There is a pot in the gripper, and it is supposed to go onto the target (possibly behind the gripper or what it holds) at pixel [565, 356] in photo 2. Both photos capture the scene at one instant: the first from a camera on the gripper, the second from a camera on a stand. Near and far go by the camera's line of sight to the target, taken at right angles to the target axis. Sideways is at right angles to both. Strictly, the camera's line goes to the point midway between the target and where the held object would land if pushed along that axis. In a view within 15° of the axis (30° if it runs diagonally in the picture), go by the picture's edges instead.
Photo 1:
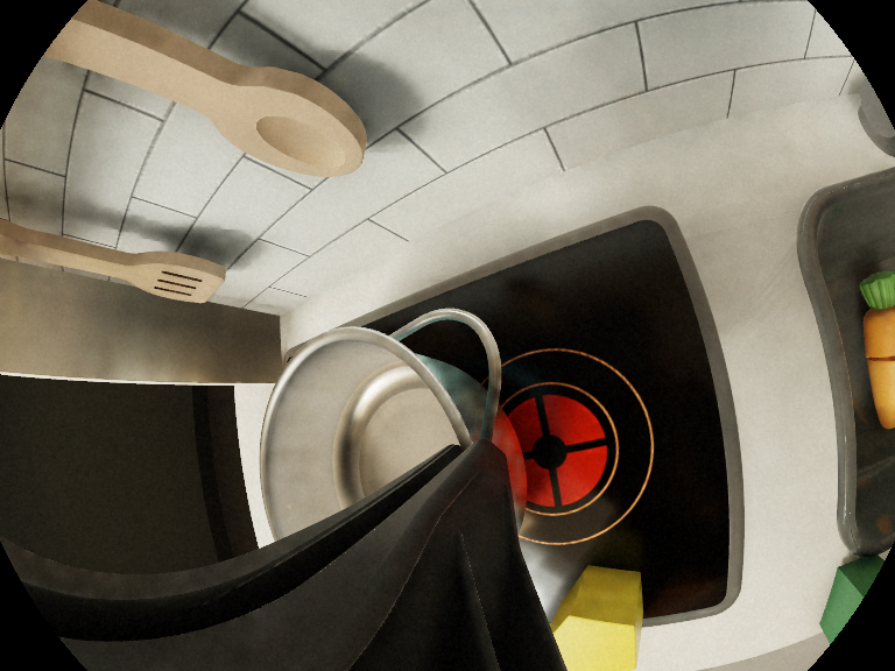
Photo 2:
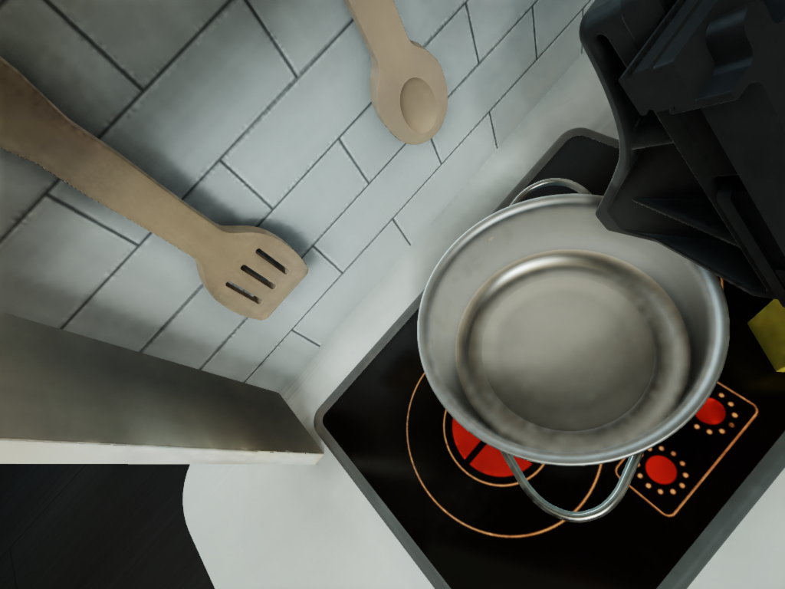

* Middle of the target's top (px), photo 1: (443, 470)
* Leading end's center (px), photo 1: (420, 475)
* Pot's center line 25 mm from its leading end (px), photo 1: (384, 483)
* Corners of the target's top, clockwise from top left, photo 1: (286, 358), (658, 214), (726, 604), (323, 580)
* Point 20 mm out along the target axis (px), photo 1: (420, 479)
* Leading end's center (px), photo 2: (560, 348)
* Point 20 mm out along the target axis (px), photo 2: (564, 346)
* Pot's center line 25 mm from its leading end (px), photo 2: (555, 333)
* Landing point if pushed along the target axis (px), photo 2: (561, 356)
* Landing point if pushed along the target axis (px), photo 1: (440, 468)
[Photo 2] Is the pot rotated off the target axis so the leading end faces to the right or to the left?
Right
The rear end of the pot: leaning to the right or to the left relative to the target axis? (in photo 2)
Left
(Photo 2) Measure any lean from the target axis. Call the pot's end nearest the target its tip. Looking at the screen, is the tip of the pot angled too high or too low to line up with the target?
Too low
